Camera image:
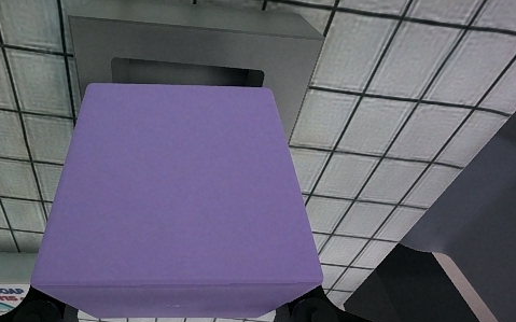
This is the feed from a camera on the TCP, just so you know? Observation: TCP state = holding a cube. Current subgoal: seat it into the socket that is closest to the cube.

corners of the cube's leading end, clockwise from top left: [86, 80], [275, 84], [242, 177], [115, 175]
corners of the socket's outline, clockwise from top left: [110, 56], [266, 70], [239, 181], [119, 171]
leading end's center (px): [180, 138]
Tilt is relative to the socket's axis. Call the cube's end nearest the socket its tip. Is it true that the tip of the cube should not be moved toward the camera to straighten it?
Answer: Yes
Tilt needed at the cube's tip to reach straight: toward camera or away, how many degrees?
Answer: Away, 16°
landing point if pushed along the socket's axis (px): [183, 118]
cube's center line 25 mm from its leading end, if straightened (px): [176, 176]
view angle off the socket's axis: 34 degrees
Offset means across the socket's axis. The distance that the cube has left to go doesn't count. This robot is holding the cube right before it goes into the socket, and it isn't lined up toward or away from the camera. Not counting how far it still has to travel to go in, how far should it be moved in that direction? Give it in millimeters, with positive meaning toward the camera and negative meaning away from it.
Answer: -5.8 mm
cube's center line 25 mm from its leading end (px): [180, 187]
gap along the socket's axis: 1.82 cm
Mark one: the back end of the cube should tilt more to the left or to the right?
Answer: left
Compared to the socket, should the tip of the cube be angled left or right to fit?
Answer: Right.
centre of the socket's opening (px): [183, 127]
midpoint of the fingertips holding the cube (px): [179, 195]
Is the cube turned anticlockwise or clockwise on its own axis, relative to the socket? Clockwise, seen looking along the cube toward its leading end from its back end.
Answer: anticlockwise
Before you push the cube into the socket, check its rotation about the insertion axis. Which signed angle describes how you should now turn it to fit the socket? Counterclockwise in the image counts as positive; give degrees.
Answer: -2°
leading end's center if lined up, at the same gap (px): [181, 148]
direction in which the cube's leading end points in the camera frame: [-0.01, -0.79, 0.61]
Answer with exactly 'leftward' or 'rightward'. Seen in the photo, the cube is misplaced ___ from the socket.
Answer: leftward
